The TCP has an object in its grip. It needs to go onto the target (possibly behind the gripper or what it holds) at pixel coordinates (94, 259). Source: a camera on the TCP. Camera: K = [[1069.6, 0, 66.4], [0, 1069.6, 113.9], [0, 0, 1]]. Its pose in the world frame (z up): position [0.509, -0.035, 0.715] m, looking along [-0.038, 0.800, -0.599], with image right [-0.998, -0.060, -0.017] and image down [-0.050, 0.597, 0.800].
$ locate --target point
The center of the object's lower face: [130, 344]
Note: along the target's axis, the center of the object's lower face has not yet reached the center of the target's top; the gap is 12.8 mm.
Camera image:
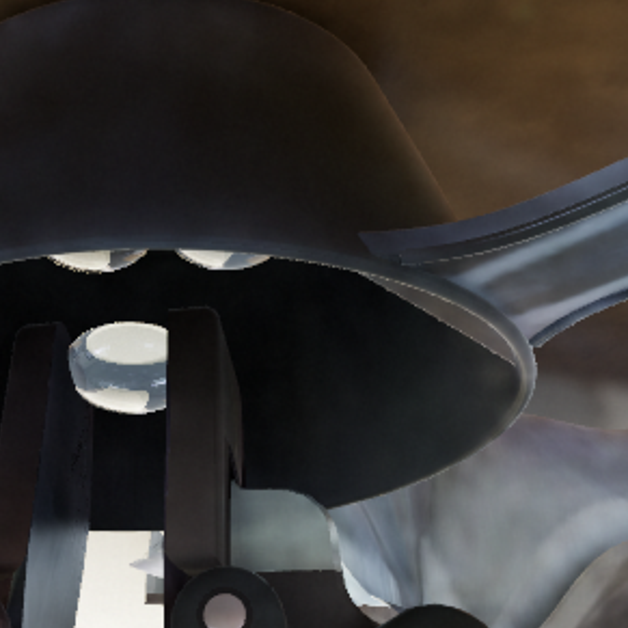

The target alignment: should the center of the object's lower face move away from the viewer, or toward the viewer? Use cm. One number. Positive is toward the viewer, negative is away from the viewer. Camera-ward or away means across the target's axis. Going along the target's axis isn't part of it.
0.21

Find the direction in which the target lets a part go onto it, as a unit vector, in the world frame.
[0.00, 0.00, -1.00]

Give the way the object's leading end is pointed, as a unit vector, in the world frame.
[-0.02, 0.02, -1.00]

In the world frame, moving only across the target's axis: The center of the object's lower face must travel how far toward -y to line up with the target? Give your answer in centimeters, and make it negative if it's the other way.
0.16

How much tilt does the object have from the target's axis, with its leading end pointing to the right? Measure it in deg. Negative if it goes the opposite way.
1.0

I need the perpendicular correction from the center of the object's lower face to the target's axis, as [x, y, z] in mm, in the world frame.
[5.5, -1.6, 0.0]

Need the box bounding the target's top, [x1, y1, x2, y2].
[56, 241, 131, 278]

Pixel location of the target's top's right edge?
[132, 259]

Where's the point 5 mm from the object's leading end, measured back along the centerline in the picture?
[130, 376]

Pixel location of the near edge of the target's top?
[93, 240]

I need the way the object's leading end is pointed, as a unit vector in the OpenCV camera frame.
[0.04, -0.79, 0.62]

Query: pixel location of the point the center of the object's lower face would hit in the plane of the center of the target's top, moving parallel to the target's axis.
[129, 266]

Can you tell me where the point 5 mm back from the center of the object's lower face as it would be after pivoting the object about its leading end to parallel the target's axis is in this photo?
[131, 377]

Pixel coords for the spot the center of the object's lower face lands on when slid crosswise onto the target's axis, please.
[93, 338]
